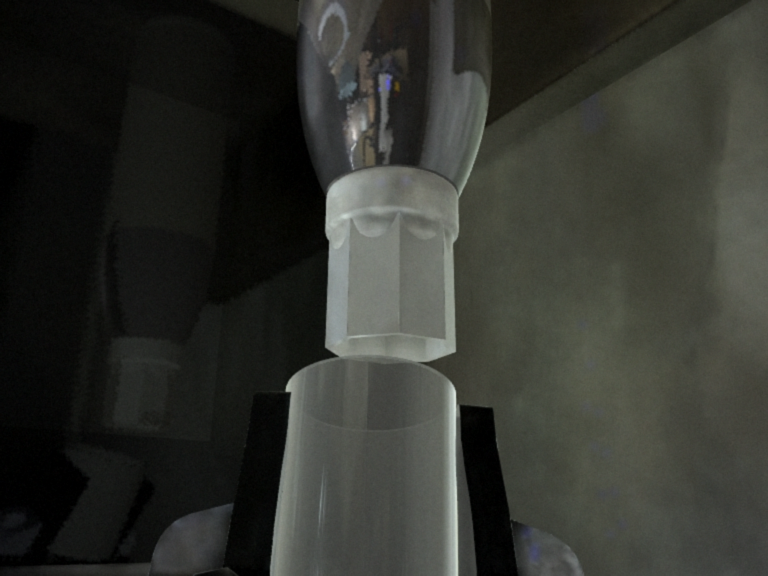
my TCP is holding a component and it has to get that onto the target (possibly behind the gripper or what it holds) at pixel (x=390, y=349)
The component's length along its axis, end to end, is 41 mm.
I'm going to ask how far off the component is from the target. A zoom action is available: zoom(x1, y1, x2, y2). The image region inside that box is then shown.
zoom(120, 146, 550, 576)
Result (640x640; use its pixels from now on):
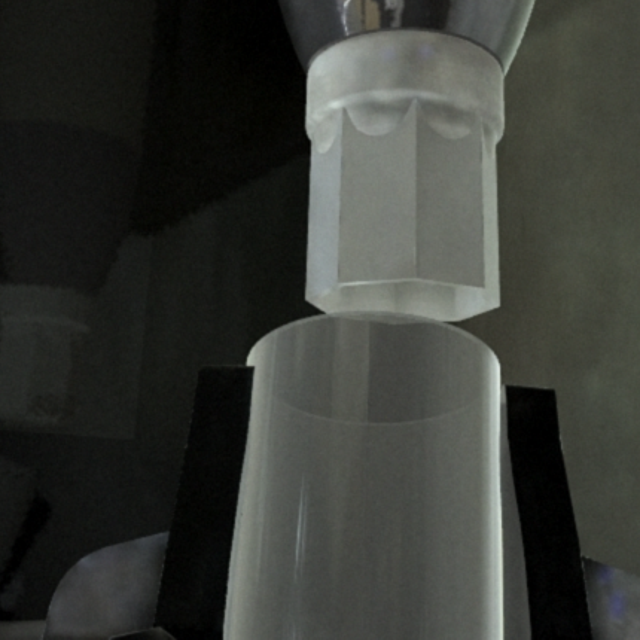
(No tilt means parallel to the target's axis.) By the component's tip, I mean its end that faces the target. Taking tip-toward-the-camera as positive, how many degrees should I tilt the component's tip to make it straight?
17 degrees
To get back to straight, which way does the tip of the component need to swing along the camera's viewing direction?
Toward the camera
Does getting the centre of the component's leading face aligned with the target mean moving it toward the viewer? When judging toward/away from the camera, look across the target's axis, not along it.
No
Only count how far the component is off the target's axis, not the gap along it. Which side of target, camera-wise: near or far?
Near.
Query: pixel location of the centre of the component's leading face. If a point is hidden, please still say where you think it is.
(373, 374)
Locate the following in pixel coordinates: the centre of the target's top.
(402, 303)
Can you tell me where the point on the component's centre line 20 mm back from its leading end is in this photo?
(368, 513)
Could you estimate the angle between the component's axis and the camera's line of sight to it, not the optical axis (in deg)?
64
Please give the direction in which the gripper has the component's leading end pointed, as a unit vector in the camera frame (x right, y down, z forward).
[0.02, -0.81, 0.58]
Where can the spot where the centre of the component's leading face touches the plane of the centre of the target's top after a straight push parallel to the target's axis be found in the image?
(374, 287)
